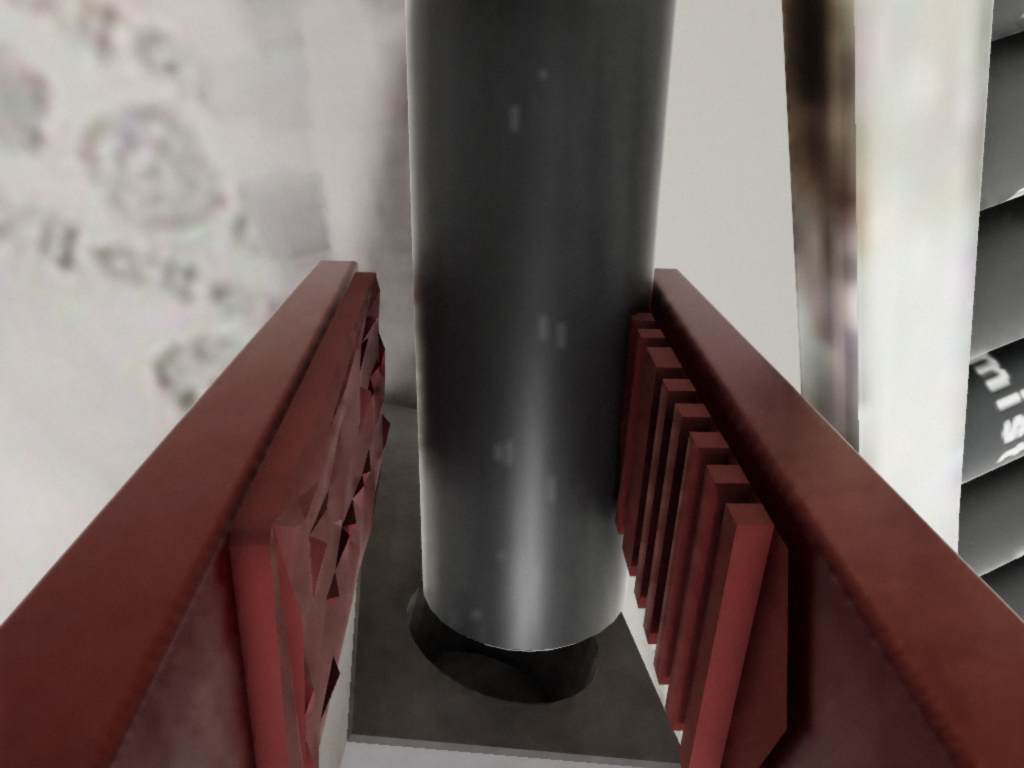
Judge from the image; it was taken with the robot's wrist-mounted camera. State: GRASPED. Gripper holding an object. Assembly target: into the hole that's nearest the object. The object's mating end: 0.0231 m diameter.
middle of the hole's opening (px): (504, 628)
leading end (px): (525, 591)
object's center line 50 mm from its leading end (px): (538, 134)
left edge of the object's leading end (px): (428, 577)
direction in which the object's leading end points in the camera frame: [-0.02, 0.93, 0.36]
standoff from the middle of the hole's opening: 9.4 mm
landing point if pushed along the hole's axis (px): (503, 657)
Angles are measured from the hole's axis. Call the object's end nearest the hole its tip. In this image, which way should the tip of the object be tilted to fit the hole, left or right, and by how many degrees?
Left, 14 degrees
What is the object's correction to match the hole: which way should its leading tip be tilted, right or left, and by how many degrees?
Left, 14 degrees
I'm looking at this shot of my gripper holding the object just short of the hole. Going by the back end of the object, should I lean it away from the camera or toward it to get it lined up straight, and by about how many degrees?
Away from the camera, 5°
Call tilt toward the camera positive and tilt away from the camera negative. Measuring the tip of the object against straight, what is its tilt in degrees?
-5°
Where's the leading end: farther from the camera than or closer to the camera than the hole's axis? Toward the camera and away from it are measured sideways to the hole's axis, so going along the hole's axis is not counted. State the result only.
closer
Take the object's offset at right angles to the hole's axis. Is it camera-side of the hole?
Yes.
